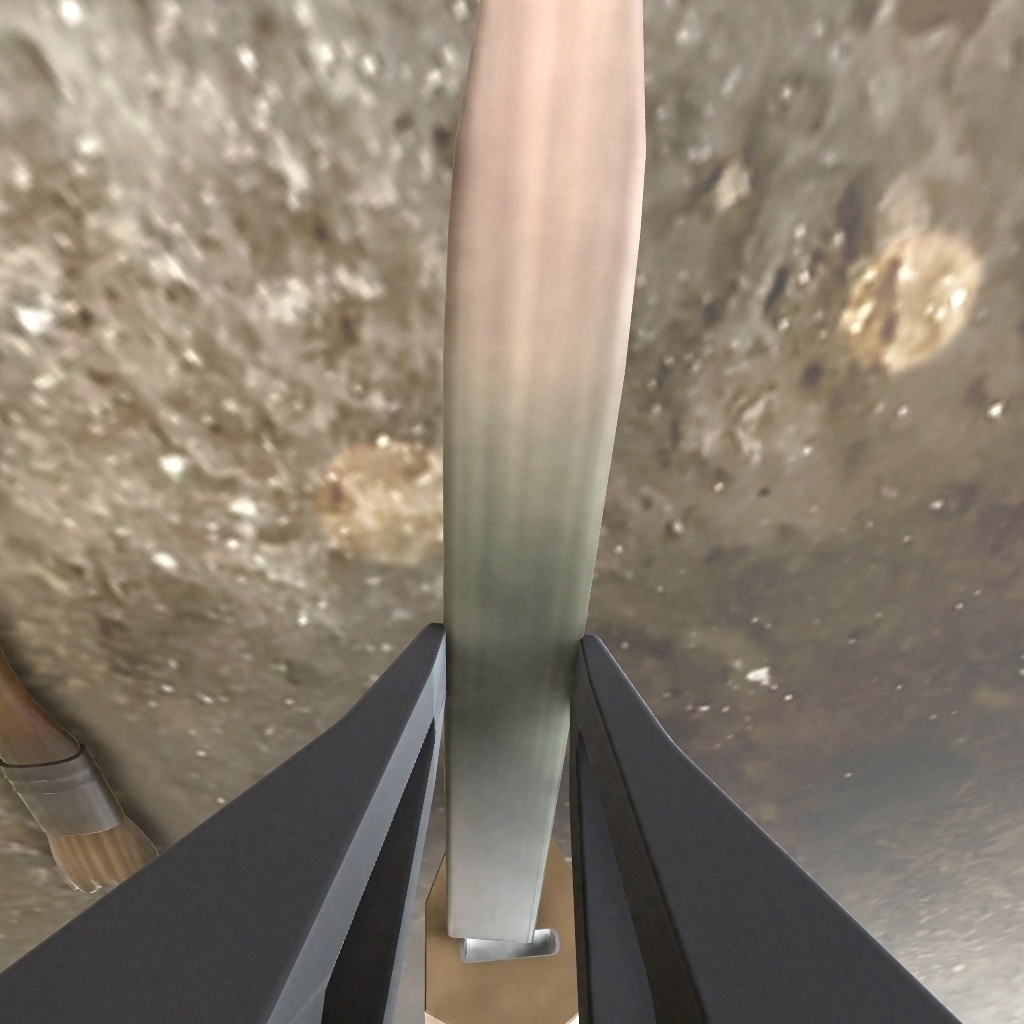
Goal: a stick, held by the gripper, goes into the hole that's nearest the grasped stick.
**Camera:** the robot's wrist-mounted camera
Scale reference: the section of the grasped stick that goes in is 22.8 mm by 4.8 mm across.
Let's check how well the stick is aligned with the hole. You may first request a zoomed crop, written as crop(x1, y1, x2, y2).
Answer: crop(330, 670, 680, 1020)
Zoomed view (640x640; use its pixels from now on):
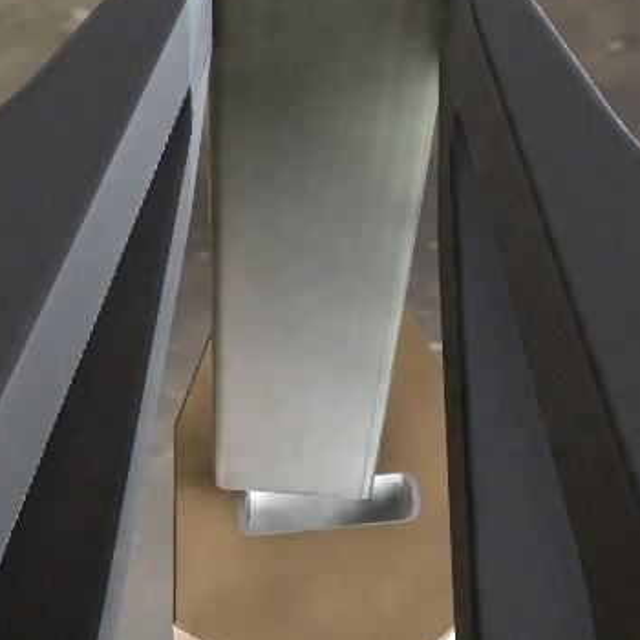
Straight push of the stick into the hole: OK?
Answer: No. Swing the stick's rear end 3.6° further from the camera, pivoting on its leading end. Twist it 8.8° anticlockwise, as seen from its rear end. Move the stick 5.4 mm to the right and 1.8 mm nearer to the camera. Then guide it straight in.
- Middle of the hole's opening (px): x=329, y=502
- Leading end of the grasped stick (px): x=292, y=481
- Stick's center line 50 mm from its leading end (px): x=306, y=303
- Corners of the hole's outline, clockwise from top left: x=243, y=487, x=409, y=472, x=415, y=518, x=245, y=534
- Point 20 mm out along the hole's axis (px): x=335, y=430
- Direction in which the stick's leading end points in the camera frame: [-0.05, 0.80, 0.60]
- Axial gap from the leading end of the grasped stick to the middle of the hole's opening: 1.3 mm
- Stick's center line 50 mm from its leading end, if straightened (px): x=303, y=278
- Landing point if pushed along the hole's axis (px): x=292, y=485
